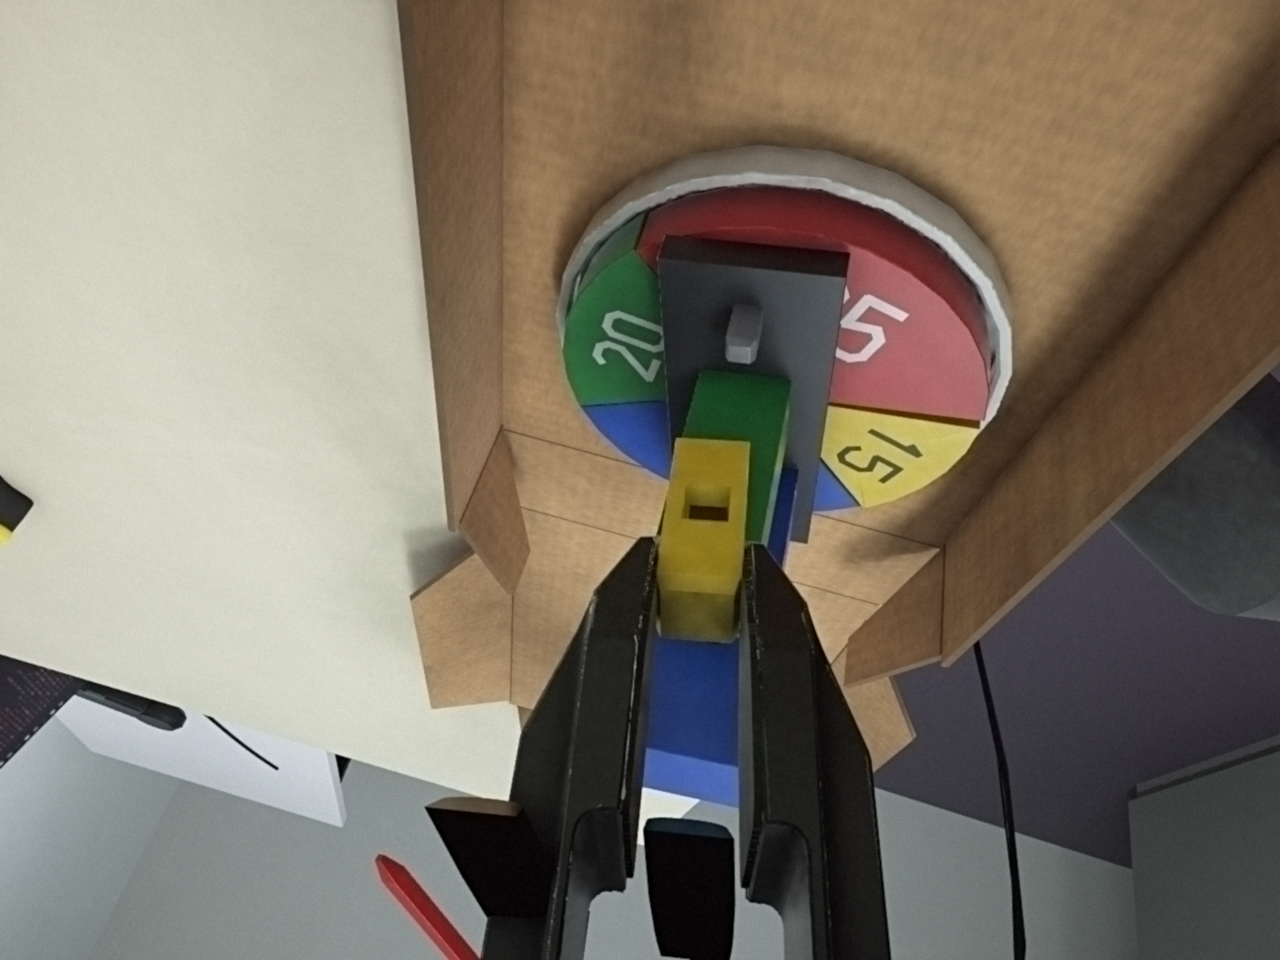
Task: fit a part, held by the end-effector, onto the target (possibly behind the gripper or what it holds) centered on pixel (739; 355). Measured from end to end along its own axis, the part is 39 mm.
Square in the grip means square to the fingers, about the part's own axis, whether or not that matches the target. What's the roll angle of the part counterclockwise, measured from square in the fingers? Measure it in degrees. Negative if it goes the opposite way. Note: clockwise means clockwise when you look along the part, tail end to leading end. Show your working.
Across its leading end, its midline runs from (676, 465) to (748, 469)
Square in the fingers, that would run from (676, 464) to (747, 470)
So it's rolled about 1° counterclockwise
Final answer: 1
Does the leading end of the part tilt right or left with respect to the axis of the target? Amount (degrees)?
left, 5°
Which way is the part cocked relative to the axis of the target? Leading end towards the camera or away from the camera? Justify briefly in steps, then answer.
If it were straight, the part would be seen about 54° from end-on
It's seen about 39° from end-on
Its tail end leans 54 - 39 = 15° towards the camera, so its leading end points away from the camera
Final answer: away
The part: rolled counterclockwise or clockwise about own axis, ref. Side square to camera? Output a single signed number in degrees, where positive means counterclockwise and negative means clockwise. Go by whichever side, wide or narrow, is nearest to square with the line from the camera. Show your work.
Across its leading end, its midline runs from (676, 465) to (748, 469)
Square to the camera, that would run from (676, 463) to (747, 470)
So it's rolled about 3° counterclockwise
Final answer: 3
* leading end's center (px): (711, 467)
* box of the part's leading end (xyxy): [676, 436, 749, 496]
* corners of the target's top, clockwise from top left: (725, 344), (752, 347), (752, 366), (725, 362)
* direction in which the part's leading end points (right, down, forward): [0.12, -0.64, 0.76]
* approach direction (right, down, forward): [0.23, -0.80, 0.56]
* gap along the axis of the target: 30.8 mm
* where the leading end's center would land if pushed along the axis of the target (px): (738, 353)
